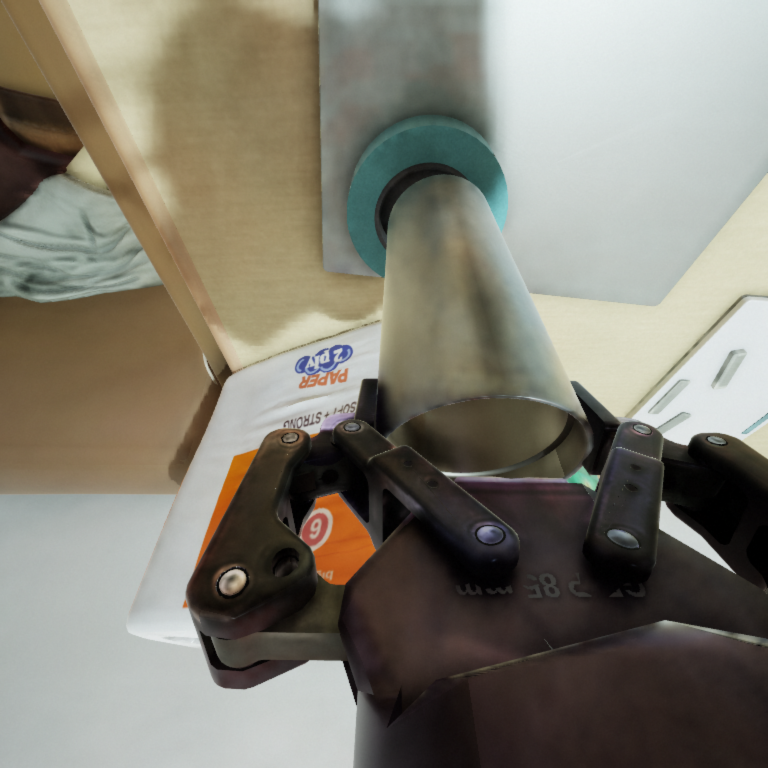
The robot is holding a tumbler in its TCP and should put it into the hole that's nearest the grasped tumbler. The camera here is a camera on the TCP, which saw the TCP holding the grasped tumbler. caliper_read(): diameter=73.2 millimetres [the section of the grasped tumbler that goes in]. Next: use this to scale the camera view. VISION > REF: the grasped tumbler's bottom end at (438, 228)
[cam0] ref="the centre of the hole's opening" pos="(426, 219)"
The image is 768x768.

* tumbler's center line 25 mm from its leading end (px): (441, 245)
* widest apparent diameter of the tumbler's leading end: 105 px
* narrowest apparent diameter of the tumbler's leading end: 95 px
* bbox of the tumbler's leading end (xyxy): [388, 174, 489, 272]
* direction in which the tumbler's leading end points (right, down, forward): [0.02, -0.75, 0.66]
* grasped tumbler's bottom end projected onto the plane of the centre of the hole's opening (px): (435, 210)
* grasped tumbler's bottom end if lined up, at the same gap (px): (428, 238)

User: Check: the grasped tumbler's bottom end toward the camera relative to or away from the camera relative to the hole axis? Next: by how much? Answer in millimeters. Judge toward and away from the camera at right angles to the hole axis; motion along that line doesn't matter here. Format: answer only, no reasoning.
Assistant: 6 mm toward

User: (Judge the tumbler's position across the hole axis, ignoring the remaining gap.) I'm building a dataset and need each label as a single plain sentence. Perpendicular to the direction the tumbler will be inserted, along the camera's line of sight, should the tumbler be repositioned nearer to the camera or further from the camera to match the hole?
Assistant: It should be repositioned further from the camera.

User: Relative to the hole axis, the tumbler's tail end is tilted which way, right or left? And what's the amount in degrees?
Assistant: 0°

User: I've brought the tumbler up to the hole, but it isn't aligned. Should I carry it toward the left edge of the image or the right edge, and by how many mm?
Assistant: The left edge, 8 mm

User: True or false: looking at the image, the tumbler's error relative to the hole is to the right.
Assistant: True

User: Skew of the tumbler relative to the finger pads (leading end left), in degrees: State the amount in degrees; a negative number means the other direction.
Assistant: 1
